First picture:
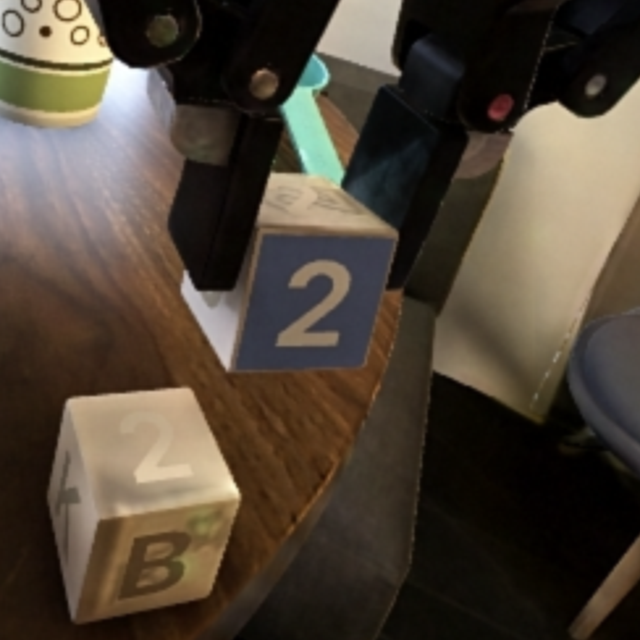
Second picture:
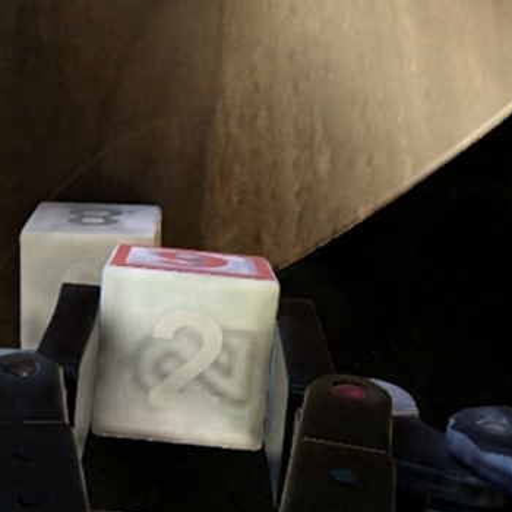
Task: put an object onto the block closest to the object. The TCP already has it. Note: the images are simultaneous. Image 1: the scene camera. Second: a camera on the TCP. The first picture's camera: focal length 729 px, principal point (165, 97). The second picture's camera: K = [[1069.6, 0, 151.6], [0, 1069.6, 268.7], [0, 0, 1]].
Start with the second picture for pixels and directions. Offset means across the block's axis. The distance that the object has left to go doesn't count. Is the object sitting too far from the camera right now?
No
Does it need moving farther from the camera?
Yes.
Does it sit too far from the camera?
No.
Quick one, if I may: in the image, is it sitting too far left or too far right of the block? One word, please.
right
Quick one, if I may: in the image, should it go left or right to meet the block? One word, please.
left
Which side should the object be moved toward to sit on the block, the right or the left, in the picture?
left
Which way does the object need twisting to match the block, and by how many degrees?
Counterclockwise, 4°
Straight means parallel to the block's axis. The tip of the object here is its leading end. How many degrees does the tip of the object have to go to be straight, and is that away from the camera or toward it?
8°, toward the camera
